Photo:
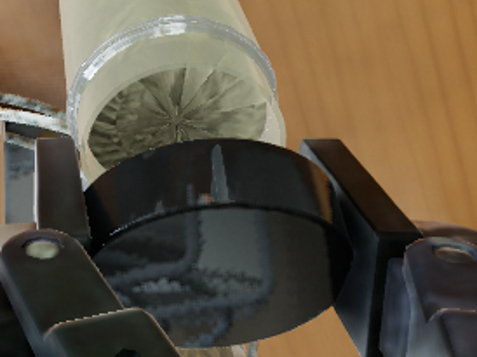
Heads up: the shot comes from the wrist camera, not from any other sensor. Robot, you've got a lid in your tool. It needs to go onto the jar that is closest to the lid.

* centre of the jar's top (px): [183, 149]
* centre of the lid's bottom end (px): [202, 219]
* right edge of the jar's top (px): [286, 124]
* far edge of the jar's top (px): [203, 225]
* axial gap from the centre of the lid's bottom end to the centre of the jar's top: 21.9 mm
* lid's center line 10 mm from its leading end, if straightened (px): [214, 262]
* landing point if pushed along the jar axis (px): [181, 140]

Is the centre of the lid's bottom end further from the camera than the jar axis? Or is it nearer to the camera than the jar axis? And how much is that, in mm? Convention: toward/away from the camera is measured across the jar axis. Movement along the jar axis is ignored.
2.2 mm nearer

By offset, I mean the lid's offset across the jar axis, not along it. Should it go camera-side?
No.

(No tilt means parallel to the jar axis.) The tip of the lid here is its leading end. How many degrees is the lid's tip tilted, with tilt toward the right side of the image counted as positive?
4°

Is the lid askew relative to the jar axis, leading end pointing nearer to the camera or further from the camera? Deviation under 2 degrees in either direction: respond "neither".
nearer

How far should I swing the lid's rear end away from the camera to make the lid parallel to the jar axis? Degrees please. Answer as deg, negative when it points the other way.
-14
